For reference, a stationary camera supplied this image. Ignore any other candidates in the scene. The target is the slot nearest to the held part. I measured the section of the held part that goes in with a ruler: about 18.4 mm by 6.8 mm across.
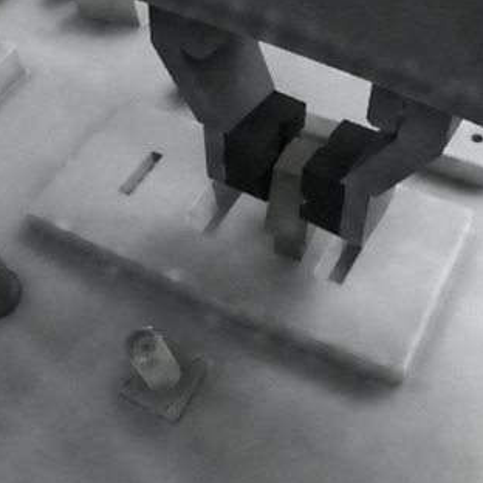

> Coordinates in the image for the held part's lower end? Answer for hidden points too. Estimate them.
(301, 227)
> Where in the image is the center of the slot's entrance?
(344, 248)
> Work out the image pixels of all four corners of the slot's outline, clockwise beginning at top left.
(348, 215), (375, 224), (341, 284), (312, 273)
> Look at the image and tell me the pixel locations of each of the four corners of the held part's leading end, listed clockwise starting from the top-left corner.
(303, 195), (328, 203), (300, 262), (274, 252)
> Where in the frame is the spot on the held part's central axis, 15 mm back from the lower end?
(302, 189)
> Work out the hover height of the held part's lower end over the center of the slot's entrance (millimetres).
2 mm
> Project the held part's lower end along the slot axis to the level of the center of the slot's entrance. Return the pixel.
(302, 232)
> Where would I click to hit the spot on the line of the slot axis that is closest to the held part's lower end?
(344, 243)
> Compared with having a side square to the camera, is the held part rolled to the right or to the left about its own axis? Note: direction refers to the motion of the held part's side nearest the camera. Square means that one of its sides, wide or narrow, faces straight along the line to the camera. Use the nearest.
Left
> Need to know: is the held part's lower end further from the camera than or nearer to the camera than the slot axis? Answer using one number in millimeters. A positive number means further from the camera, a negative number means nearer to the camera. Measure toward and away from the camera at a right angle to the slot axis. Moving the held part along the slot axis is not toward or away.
6
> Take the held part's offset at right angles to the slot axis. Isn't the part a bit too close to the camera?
No
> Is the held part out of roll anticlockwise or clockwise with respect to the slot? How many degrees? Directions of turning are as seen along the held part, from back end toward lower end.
Anticlockwise, 6°
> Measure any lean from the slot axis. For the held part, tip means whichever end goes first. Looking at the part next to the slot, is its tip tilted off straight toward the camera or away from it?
Its tip is tilted off away from the camera.
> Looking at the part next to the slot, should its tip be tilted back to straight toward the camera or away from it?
Its tip should be tilted back toward the camera.
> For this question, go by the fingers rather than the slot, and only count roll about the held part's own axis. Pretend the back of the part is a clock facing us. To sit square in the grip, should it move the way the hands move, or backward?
It should move the way the hands move, 7°.
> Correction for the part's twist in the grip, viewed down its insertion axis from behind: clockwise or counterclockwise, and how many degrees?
Clockwise 7°
